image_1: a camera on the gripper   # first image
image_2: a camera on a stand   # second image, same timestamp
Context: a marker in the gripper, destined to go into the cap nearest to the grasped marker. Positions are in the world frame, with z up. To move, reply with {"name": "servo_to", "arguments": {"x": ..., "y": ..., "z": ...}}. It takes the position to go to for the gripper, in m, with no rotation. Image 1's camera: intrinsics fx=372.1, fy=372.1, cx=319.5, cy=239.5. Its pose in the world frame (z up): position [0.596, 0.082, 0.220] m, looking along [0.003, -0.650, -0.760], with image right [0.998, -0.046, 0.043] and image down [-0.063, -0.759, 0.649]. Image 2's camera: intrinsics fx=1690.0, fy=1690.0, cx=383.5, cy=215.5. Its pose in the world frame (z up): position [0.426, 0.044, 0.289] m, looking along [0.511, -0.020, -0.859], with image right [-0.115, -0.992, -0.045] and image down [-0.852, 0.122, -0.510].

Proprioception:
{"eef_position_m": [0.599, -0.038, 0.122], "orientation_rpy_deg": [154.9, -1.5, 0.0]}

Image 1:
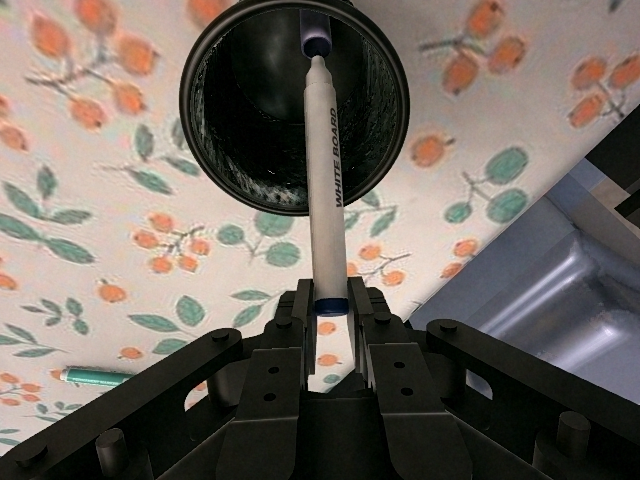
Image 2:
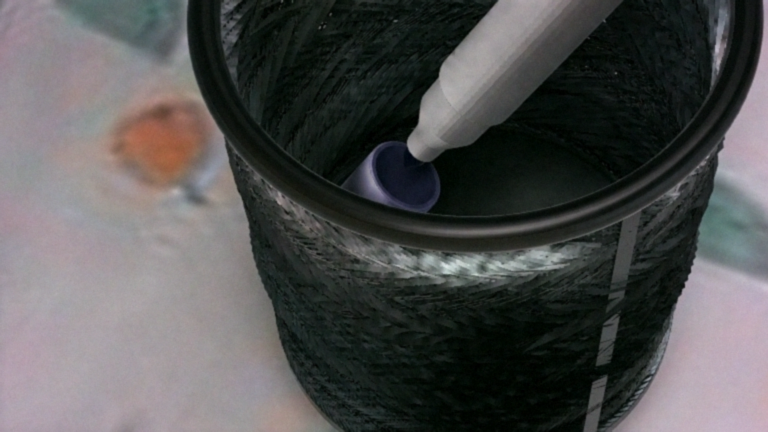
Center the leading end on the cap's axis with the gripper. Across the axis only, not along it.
{"name": "servo_to", "arguments": {"x": 0.599, "y": -0.040, "z": 0.121}}
